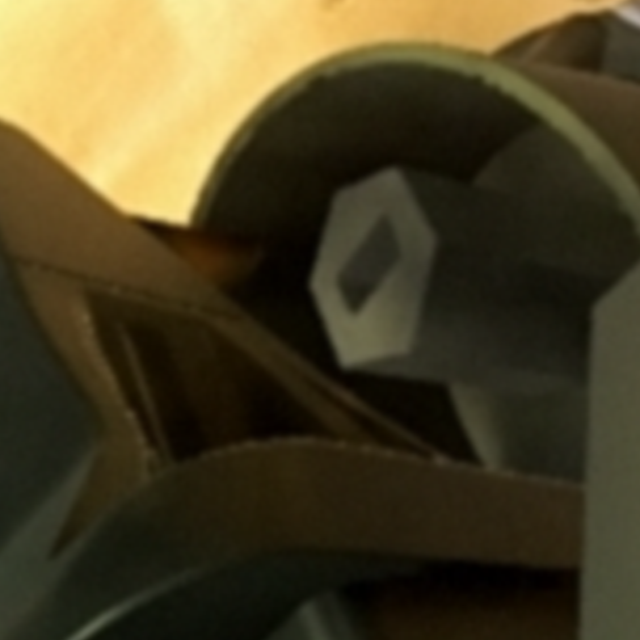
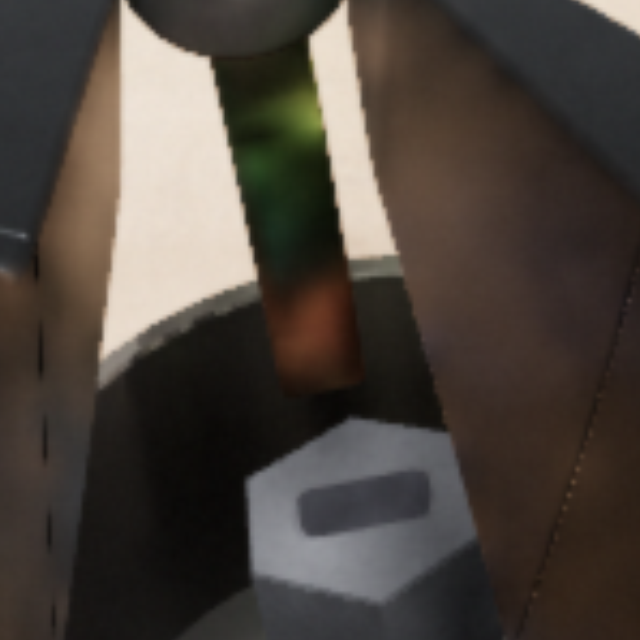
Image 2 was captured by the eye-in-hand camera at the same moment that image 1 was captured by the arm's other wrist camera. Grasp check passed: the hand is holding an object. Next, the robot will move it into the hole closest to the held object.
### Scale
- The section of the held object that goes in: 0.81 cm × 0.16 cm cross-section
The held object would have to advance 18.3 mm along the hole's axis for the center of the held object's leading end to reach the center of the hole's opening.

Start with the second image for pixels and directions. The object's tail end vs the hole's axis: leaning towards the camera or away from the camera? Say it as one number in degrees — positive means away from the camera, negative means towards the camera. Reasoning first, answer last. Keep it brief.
If it were straight, the object would be seen about 50° from end-on
It's seen about 49° from end-on
Its tail end leans 50 - 49 = 1° towards the camera, so its leading end points away from the camera
Final answer: -1
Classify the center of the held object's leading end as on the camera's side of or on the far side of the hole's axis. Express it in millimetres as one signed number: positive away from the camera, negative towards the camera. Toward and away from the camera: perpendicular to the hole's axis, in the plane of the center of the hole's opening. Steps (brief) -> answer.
The second image: leading end at (324, 390), hole at (365, 503)
The first image: leading end at (254, 267), hole at (368, 265)
Let g be the gap along the axis, d the offset away from the second image's camera, and s the offset to the right in the second image
s ≈ -1.8 mm
In the second image it looks 11.2 mm out along the axis: 0.71 g + 0.71 d + 0.01 s = 11.2
In the first image it looks 3.0 mm across the axis (down is positive): -0.64 d - 0.76 s = 3.0
Solving: g = 18.4 mm, d = -2.6 mm
Final answer: -2.6
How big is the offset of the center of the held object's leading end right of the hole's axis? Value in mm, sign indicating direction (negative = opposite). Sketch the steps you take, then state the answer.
Leading end at (324, 390), hole at (365, 503)
Gap along the axis ≈ 18.3 mm
Pushed straight in, it lands at (350, 523)
Its miss has a component of 17.7 px left
Scale that way ≈ 9.94 px/mm
Offset = 17.7 / 9.94 = 1.8 mm
Final answer: -1.8
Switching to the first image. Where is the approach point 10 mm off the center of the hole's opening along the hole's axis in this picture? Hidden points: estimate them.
(308, 253)
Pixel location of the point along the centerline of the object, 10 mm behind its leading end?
(186, 255)
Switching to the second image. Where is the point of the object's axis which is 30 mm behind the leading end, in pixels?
(272, 118)
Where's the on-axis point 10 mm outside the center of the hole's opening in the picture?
(352, 433)
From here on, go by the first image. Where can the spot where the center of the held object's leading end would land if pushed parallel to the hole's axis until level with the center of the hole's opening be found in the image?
(369, 289)
